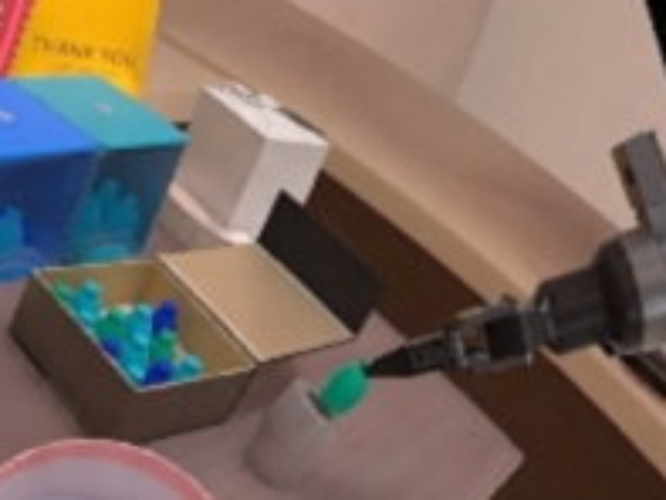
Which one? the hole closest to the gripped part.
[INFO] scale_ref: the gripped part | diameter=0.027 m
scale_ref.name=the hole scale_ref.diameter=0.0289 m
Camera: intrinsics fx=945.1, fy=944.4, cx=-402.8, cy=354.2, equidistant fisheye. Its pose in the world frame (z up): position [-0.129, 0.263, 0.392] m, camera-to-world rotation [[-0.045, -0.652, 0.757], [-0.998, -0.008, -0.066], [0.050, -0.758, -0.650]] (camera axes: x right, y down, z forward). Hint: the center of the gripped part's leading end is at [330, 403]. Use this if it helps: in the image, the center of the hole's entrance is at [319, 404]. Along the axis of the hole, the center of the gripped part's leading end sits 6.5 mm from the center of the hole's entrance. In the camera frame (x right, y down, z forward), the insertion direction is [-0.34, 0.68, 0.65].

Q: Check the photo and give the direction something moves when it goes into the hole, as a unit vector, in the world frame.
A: [0.06, 0.30, -0.95]

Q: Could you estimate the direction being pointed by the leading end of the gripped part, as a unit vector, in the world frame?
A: [0.10, 0.31, -0.95]

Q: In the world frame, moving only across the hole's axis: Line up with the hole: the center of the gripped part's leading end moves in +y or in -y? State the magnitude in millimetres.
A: Hard to tell from this view: somewhere between 4.0 mm -y and 17.0 mm +y. I'd look again from closer, or from another side.

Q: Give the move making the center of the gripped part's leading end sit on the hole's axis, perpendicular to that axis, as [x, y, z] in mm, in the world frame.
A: [4.5, 1.7, 0.8]

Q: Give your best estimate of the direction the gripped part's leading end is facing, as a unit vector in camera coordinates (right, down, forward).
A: [-0.36, 0.65, 0.67]

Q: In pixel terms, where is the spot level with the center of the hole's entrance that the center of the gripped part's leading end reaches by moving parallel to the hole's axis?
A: [323, 410]
